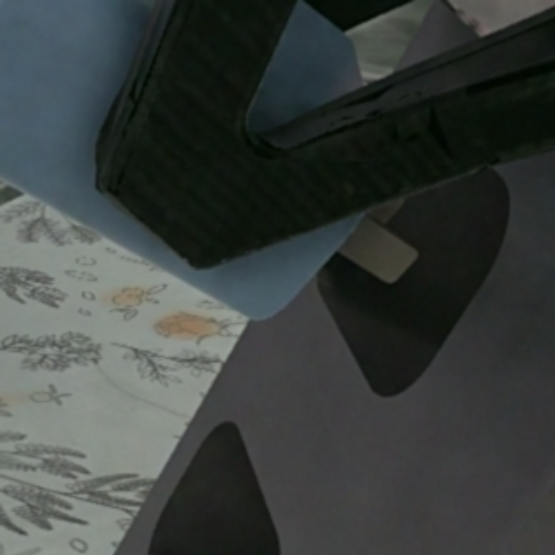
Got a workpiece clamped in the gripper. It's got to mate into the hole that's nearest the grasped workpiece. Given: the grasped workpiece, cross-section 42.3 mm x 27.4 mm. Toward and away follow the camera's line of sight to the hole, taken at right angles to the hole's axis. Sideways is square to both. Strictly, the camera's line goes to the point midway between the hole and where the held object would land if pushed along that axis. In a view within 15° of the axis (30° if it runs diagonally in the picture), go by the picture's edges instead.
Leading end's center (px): (398, 239)
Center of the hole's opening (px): (403, 241)
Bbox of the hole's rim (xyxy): [317, 100, 510, 395]
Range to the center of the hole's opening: 17.4 cm
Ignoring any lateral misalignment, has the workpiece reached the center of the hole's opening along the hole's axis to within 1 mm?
Yes
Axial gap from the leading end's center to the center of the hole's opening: 0.6 mm
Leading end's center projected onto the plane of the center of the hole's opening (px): (402, 241)
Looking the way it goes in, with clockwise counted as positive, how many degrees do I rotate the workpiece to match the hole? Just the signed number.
-13
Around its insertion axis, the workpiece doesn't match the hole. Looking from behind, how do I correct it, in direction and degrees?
Counter-clockwise by 13°
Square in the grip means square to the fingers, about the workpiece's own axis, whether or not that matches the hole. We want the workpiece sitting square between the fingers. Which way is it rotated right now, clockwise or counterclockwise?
Right now it's rotated clockwise, by 13°.
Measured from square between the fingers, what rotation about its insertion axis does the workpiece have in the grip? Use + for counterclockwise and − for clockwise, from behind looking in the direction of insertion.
-13°
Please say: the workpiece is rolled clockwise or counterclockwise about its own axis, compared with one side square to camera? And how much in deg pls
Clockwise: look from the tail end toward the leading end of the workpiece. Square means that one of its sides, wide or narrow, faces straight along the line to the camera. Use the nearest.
Clockwise, 23 deg
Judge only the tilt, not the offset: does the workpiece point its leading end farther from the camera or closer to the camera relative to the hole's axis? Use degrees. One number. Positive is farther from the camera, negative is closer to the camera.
1
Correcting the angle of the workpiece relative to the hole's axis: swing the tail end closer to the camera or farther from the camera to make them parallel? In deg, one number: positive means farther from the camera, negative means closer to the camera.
1
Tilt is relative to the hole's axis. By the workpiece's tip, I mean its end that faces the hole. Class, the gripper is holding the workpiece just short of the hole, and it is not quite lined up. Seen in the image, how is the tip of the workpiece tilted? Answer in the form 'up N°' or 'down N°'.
down 5°
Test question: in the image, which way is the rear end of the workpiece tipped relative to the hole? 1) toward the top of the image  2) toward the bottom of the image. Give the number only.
1
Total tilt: 6 deg
